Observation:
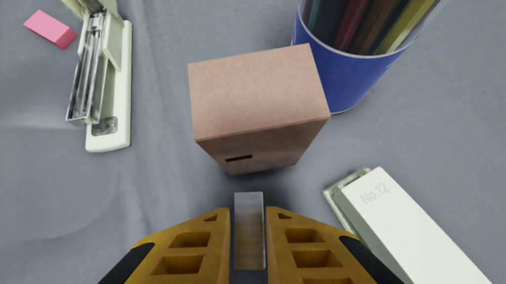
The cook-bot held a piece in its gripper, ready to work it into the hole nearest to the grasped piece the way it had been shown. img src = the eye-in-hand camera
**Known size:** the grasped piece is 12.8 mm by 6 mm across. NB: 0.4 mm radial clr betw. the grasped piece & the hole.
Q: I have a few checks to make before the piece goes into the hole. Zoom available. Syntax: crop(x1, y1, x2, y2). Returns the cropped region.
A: crop(130, 94, 320, 284)
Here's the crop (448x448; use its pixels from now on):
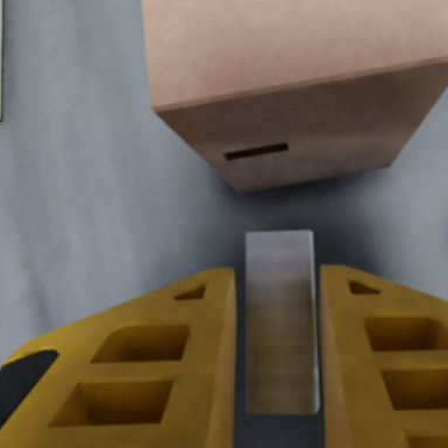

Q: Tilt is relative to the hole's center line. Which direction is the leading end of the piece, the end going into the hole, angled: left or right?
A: right

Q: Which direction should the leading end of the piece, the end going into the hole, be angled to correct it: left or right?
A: left

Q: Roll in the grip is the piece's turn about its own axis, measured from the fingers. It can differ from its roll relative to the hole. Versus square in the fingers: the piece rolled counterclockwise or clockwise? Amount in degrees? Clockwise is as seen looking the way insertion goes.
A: Counterclockwise, 10.9°

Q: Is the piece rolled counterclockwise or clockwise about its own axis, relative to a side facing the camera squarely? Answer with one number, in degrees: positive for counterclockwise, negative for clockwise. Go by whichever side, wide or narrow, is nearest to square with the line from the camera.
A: 10.5

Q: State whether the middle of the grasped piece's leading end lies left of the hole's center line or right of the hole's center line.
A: Right

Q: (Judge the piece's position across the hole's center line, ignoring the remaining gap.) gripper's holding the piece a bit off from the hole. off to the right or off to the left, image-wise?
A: to the right

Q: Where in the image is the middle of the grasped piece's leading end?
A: [279, 232]

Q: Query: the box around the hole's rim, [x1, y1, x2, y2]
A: [221, 142, 288, 160]

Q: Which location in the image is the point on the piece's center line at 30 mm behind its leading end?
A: [282, 400]

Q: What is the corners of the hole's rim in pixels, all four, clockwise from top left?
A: [221, 153], [287, 142], [288, 149], [227, 160]

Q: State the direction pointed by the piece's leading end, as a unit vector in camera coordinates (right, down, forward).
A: [-0.03, -0.95, 0.30]

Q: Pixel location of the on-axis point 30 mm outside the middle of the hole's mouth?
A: [278, 302]

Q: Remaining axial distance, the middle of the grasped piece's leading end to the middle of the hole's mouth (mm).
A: 17.1 mm

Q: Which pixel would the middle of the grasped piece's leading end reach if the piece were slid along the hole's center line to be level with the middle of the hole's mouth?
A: [266, 150]
